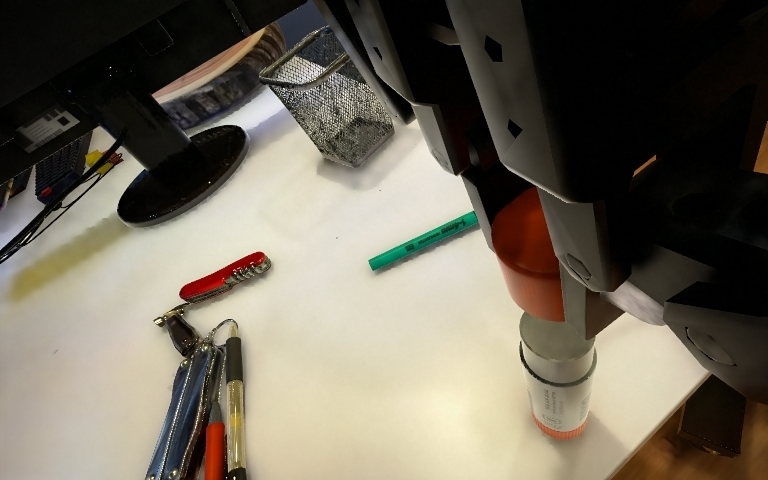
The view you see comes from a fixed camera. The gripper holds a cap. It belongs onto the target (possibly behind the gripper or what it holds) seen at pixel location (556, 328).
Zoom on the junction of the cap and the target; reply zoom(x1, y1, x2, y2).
zoom(400, 190, 630, 420)
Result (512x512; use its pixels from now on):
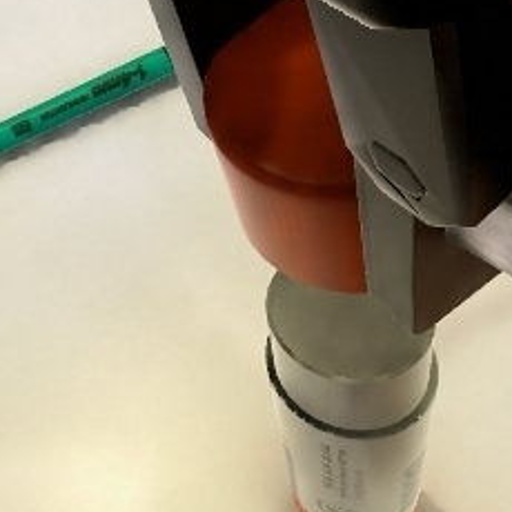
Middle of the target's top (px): (347, 308)
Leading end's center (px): (346, 192)
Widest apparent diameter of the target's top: 173 px
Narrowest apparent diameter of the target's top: 139 px
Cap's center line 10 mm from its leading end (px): (341, 152)
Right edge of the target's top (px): (436, 314)
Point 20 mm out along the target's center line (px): (345, 242)
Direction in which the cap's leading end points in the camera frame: [0.41, 0.54, 0.74]
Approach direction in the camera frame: [0.34, 0.62, 0.71]
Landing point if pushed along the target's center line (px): (349, 305)
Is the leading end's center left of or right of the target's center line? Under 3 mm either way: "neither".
neither
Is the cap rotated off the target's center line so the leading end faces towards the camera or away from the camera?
Away
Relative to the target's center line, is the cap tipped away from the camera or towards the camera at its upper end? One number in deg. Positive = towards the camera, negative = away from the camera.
6
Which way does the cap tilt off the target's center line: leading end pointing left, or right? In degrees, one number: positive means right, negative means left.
3
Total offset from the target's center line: 0.5 mm
